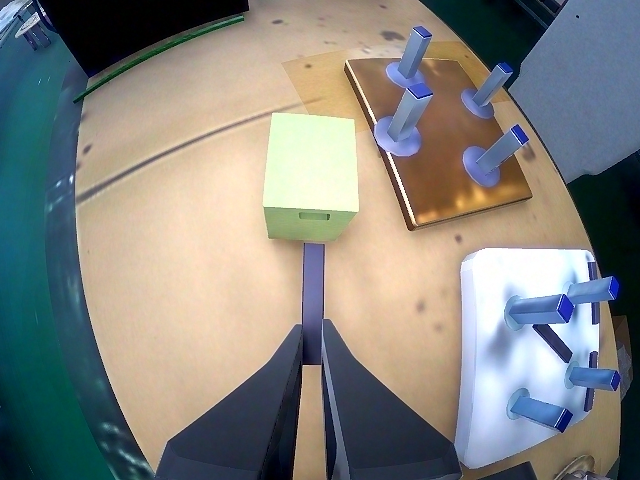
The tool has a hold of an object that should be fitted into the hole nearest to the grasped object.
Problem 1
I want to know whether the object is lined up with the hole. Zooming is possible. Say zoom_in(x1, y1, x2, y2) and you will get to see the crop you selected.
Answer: zoom_in(250, 190, 380, 320)
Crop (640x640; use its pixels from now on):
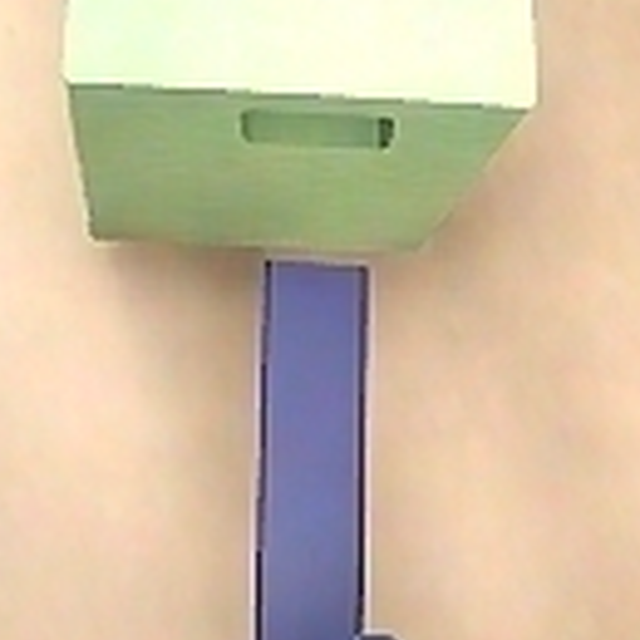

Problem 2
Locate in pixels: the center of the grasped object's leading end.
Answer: (317, 262)

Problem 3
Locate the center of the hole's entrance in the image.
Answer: (317, 130)

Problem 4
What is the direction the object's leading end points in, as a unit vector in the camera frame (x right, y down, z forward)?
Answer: [0.02, -0.97, 0.25]

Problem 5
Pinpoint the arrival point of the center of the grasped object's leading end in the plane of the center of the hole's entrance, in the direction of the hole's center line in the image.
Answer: (319, 150)

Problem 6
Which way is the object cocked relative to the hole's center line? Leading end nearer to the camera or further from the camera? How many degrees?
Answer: 0 degrees

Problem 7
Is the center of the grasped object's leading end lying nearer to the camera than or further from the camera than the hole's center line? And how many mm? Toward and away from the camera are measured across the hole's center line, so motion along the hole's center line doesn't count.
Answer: 5.4 mm further

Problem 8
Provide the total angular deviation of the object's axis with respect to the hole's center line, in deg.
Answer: 1
